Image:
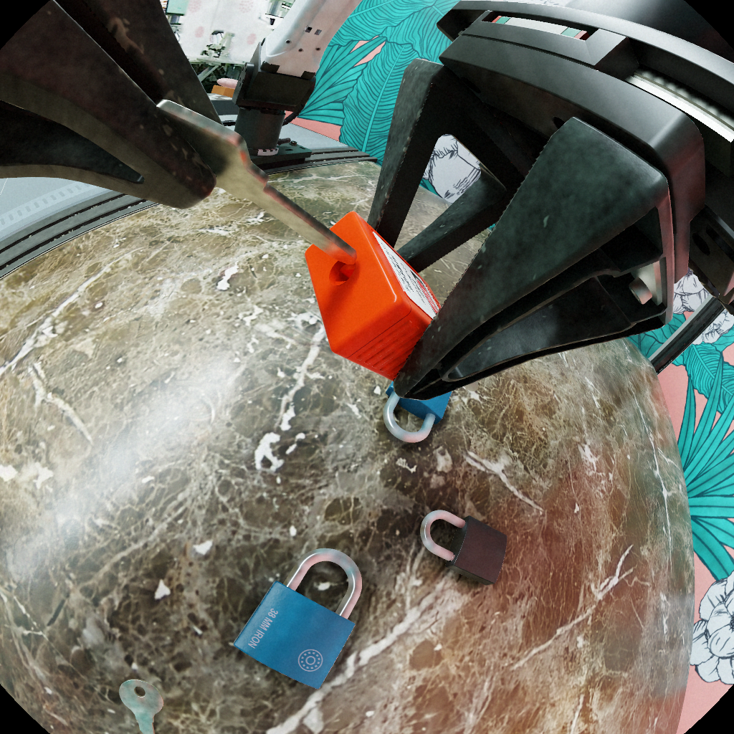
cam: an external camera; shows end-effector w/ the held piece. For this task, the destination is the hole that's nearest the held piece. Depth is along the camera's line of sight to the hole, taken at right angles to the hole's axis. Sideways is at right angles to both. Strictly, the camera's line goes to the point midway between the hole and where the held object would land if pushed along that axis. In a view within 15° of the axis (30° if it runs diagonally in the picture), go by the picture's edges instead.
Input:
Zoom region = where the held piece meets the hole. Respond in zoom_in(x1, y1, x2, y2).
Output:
zoom_in(260, 170, 430, 340)
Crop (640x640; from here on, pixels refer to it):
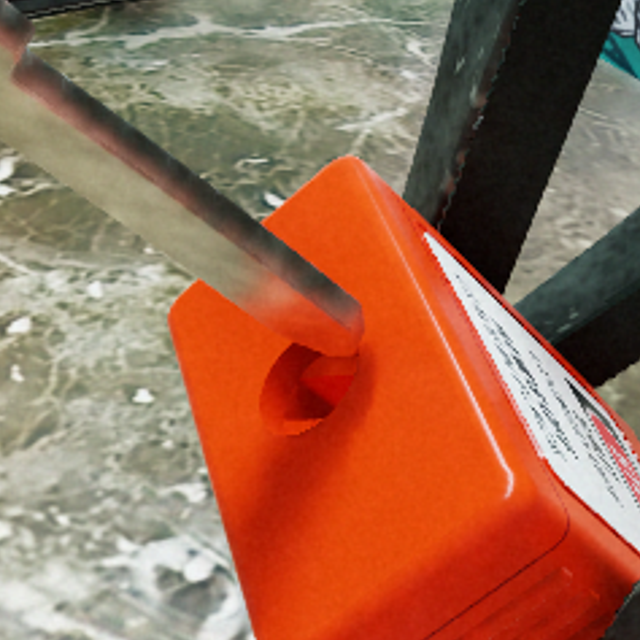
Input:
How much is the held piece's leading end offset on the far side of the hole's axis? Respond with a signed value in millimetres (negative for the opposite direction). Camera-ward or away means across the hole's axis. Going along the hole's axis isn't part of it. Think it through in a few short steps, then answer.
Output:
Leading end at (348, 342), hole at (307, 379)
Gap along the axis ≈ 1.0 mm
Pushed straight in, it lands at (357, 350)
Its miss has a component of 20.4 px nearer to the camera
Scale that way ≈ 9.33 px/mm
Offset = 20.4 / 9.33 = 2.2 mm
Answer: -2.2
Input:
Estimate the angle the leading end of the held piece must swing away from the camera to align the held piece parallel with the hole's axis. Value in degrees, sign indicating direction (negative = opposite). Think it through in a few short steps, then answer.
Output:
If it were straight, the held piece would be seen about 53° from end-on
It's seen about 57° from end-on
Its back end leans 57 - 53 = 4° further from the camera, so its leading end points nearer to the camera
Answer: +4
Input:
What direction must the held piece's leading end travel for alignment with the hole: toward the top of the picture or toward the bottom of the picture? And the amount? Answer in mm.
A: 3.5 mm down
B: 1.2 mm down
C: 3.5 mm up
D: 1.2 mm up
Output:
A
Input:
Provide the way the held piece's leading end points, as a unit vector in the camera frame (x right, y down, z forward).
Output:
[0.63, 0.32, 0.71]
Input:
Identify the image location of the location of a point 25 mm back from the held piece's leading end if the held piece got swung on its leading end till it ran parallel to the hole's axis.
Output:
(54, 117)
